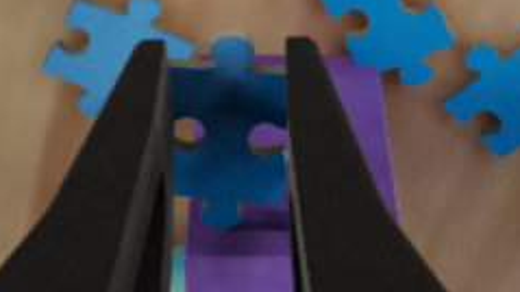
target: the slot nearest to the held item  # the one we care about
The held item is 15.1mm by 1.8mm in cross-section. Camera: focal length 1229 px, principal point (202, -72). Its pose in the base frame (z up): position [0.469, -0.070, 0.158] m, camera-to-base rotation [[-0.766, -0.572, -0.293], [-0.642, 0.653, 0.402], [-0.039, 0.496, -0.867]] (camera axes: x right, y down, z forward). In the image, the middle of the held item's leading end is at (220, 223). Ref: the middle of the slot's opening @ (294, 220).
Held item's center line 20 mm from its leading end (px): (229, 100)
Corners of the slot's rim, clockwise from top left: (228, 208), (359, 210), (361, 231), (228, 230)
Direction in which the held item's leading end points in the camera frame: [-0.04, 0.86, 0.51]
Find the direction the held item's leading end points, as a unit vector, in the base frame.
[-0.61, 0.79, -0.01]
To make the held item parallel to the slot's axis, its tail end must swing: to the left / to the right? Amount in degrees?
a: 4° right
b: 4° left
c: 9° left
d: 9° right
b
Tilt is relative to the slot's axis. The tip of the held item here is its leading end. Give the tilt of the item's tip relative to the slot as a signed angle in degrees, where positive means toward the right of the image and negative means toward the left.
-4°
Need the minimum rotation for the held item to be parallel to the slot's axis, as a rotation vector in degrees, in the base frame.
[1, 0, 4]
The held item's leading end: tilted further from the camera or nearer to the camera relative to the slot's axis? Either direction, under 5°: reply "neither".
neither
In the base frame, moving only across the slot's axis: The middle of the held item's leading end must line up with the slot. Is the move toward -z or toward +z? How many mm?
2.9 mm -z
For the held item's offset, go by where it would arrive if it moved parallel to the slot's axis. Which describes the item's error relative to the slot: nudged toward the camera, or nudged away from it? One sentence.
It's nudged toward the camera.
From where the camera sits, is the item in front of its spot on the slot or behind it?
in front
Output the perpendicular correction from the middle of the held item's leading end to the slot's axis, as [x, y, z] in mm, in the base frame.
[-7.2, -6.3, -2.9]
